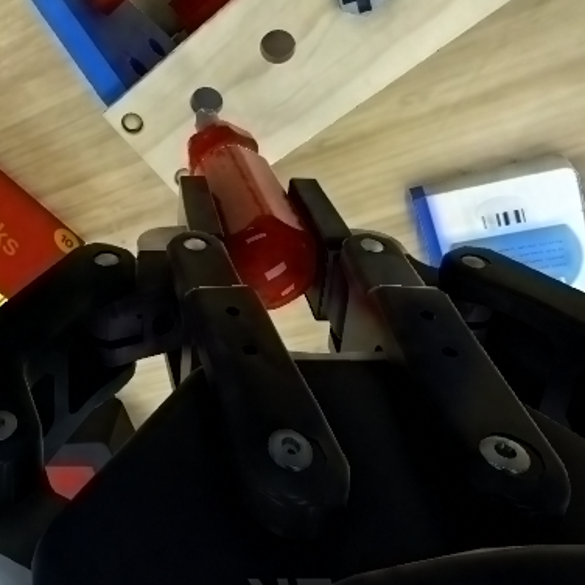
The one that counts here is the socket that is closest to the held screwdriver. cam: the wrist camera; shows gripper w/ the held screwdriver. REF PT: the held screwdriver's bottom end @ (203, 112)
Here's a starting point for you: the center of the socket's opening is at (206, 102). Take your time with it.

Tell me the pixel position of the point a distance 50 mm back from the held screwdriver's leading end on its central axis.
(219, 151)
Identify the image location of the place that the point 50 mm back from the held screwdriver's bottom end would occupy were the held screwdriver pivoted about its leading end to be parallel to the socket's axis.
(183, 165)
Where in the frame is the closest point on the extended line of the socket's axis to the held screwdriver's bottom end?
(200, 117)
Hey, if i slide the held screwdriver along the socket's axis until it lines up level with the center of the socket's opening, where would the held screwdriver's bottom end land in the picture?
(208, 97)
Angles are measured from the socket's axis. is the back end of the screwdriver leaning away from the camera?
no
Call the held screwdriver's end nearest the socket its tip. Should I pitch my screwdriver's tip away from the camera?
No.
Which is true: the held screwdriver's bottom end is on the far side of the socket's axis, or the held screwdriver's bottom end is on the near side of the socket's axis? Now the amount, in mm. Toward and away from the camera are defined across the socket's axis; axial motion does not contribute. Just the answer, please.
near side, 3 mm
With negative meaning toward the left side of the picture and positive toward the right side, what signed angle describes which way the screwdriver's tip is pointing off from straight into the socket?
-12°
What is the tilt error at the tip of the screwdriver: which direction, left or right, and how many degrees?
Left, 12°
